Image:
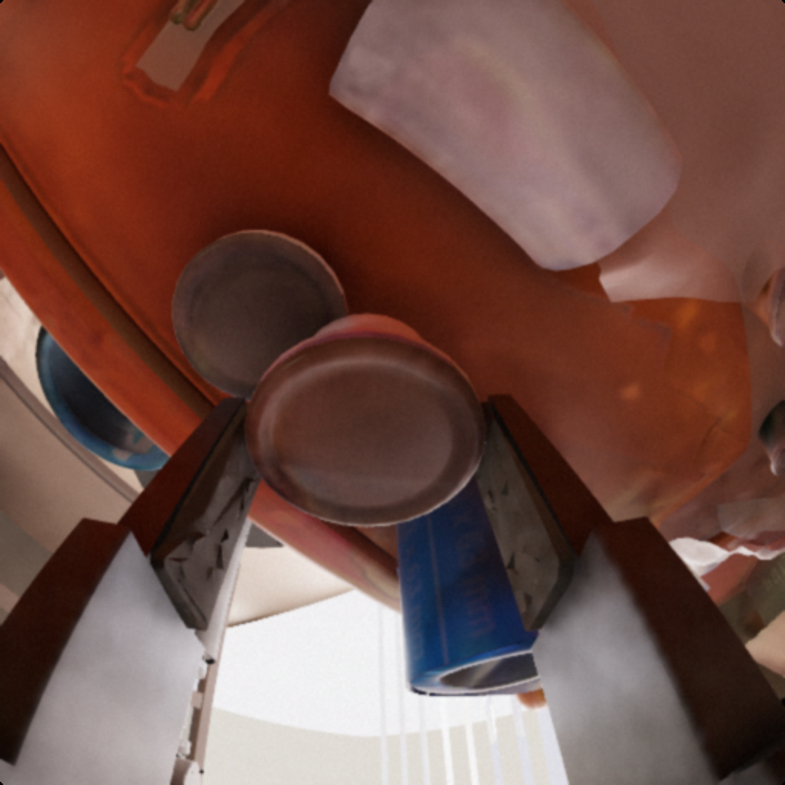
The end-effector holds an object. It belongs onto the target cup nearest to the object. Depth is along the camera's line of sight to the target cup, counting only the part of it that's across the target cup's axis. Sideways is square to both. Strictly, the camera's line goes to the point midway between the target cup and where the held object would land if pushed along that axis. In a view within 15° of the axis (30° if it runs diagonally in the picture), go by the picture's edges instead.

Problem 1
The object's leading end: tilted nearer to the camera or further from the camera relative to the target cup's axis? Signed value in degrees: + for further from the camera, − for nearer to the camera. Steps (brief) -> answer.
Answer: Leading end at (367, 376)
20 mm back along its center line: (365, 432)
If it were straight, that would be at (365, 434)
The difference has a component of 1.7 px nearer to the camera
At about 4.46 px/mm, that's 1.7 / 4.46 = 0.4 mm
Its tail end leans asin(0.4 / 20) = 1° that way, so its leading end points further from the camera
Answer: 1

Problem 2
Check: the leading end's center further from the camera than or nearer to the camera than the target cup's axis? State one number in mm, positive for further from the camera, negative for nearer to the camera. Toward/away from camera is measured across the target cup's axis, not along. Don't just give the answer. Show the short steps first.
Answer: Leading end at (367, 376), target cup at (253, 327)
Gap along the axis ≈ 1.3 mm
Pushed straight on, it lands at (367, 373)
Its miss has a component of 8.1 px further from the camera
Scale that way ≈ 4.02 px/mm
Offset = 8.1 / 4.02 = 2.0 mm
Answer: 2.0

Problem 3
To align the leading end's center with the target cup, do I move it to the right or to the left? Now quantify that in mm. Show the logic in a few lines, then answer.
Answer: Leading end at (367, 376), target cup at (253, 327)
Gap along the axis ≈ 1.3 mm
Pushed straight on, it lands at (367, 373)
Its miss has a component of 123.5 px to the right
Scale that way ≈ 4.55 px/mm
Offset = 123.5 / 4.55 = 27.1 mm
Answer: Left, 27.1 mm

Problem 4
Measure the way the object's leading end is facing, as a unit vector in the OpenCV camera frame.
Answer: [-0.04, -0.54, 0.84]
